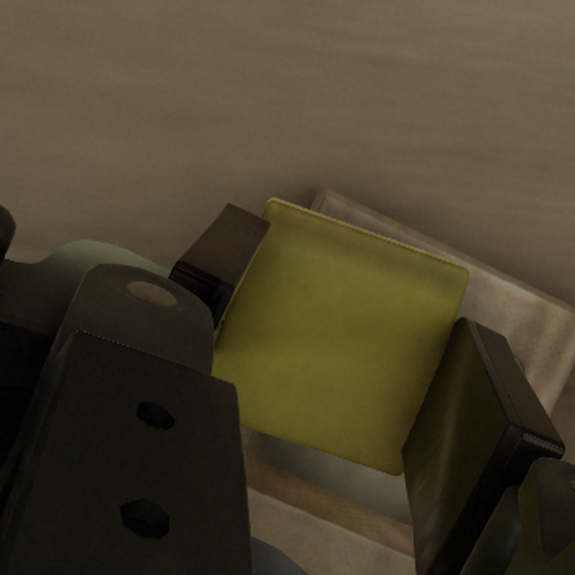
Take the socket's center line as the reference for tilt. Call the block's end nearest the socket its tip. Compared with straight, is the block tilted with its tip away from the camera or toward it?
It's tilted with its tip away from the camera.
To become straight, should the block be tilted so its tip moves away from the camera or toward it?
It should be tilted so its tip moves toward the camera.
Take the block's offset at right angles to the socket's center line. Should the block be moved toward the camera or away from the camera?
away from the camera
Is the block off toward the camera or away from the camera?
toward the camera
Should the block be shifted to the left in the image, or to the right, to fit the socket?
It should be shifted to the right.
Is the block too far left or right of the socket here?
left
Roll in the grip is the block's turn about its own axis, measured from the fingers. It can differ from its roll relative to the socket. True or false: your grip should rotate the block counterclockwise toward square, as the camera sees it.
False
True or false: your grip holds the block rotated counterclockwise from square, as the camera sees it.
True
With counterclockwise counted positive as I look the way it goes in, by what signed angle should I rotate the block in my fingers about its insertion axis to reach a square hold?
-6°
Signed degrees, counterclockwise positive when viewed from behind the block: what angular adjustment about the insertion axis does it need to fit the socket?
-6
